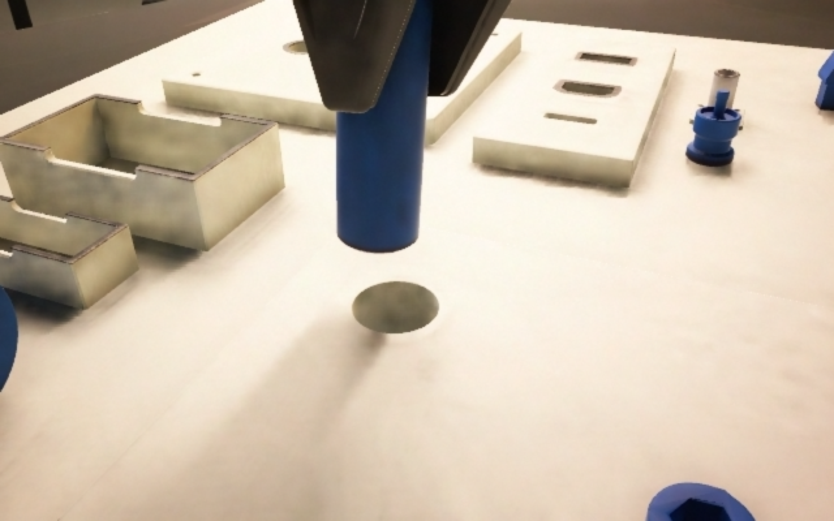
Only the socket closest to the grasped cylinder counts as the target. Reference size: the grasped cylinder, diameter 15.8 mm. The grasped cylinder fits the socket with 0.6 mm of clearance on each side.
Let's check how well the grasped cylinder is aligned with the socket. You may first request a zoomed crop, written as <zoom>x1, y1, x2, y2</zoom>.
<zoom>180, 0, 580, 400</zoom>
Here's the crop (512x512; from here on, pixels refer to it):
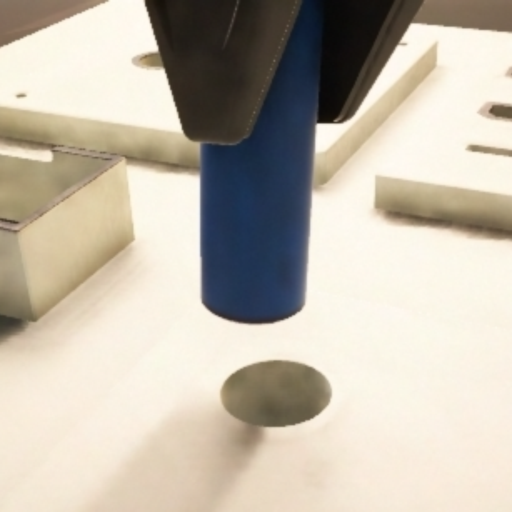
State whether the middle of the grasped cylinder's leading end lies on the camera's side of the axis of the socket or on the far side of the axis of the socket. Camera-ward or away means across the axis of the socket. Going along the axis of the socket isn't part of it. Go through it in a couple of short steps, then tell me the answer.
Bottom at [253, 300], socket at [276, 391]
Gap along the axis ≈ 14.3 mm
Pushed straight in, it lands at [256, 377]
Its miss has a component of 14.8 px away from the camera
Scale that way ≈ 3.75 px/mm
Offset = 14.8 / 3.75 = 3.9 mm
Answer: Far side
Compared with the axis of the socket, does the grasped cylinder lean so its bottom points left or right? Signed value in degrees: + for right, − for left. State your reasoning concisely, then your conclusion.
Bottom at [253, 300]
20 mm back along its center line: [256, 174]
If it were straight, that would be at [247, 176]
The difference has a component of 9.2 px right
At about 7.19 px/mm, that's 9.2 / 7.19 = 1.3 mm
Its back end leans asin(1.3 / 20) = 4° that way, so its bottom points left
Answer: -4
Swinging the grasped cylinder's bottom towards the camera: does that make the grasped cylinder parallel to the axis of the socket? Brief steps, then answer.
Bottom at [253, 300]
20 mm back along its center line: [256, 174]
If it were straight, that would be at [247, 176]
The difference has a component of 2.6 px away from the camera
At about 2.89 px/mm, that's 2.6 / 2.89 = 0.9 mm
Its back end leans asin(0.9 / 20) = 3° that way, so its bottom points towards the camera
Answer: No
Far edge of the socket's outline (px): [274, 360]
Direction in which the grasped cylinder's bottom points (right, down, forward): [-0.05, 0.86, 0.50]
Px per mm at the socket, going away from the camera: 3.8
